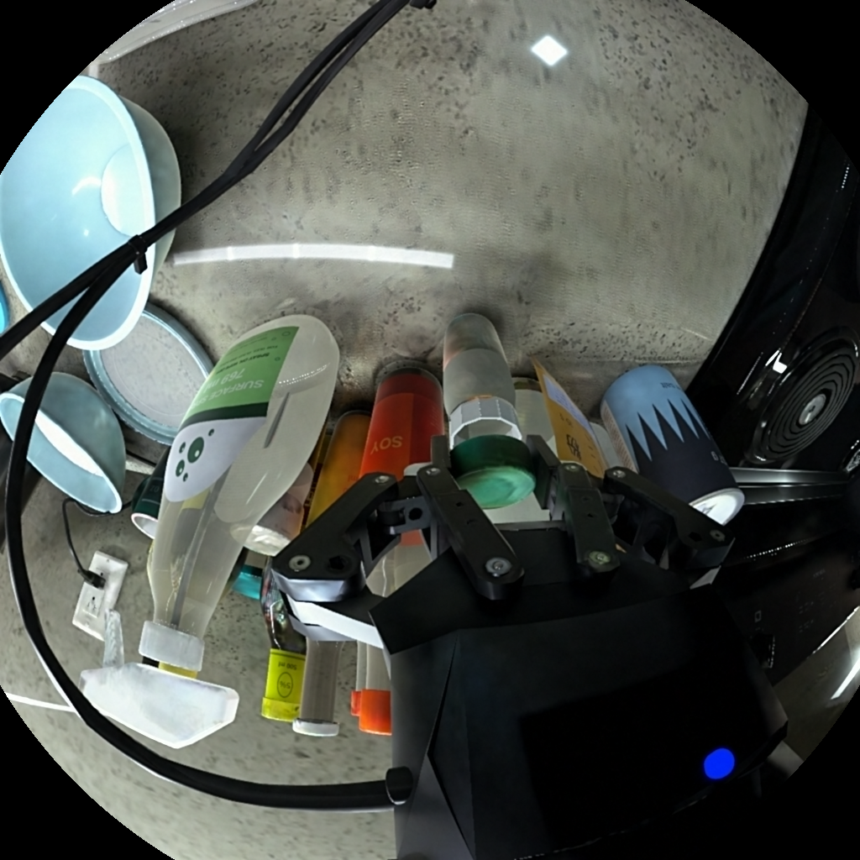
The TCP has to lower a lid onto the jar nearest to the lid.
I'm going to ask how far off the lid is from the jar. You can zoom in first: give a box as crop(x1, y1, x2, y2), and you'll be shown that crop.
crop(420, 390, 560, 530)
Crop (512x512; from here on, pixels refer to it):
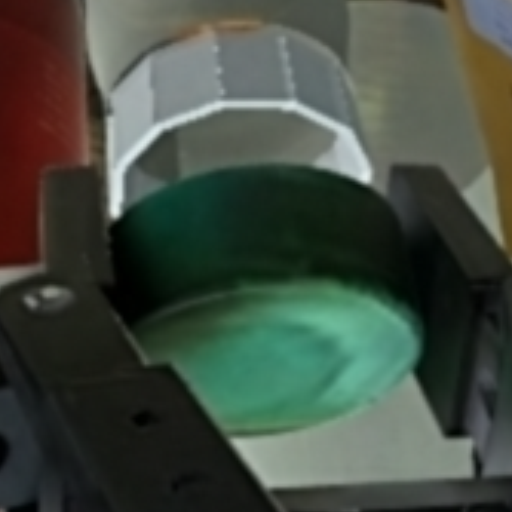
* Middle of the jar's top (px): x=240, y=192
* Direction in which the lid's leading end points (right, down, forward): [-0.01, -0.77, 0.63]
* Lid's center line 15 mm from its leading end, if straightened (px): x=258, y=349
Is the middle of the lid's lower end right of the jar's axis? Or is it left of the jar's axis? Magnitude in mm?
Left, 0.2 mm
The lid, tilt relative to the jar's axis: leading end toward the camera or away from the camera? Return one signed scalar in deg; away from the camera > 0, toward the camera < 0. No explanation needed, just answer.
-4.0
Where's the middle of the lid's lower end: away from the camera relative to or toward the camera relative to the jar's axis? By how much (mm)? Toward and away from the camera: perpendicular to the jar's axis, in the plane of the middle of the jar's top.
Toward, 0.6 mm
